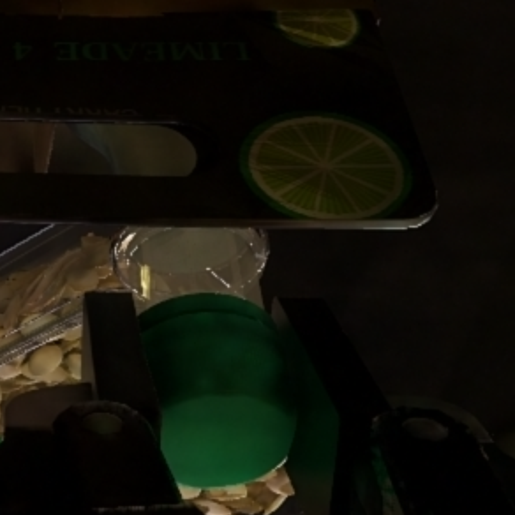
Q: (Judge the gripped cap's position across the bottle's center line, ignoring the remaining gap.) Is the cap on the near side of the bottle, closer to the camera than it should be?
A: Yes
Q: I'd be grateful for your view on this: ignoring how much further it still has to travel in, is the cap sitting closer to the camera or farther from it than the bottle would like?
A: closer
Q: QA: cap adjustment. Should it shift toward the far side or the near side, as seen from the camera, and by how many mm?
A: Far side, 2 mm
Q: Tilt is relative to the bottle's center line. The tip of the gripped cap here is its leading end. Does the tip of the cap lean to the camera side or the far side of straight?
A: It leans to the far side, by 3°.
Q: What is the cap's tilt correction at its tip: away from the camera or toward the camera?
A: The tip needs 3° toward the camera.
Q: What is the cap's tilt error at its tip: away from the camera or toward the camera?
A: The tip is off by 3° away from the camera.
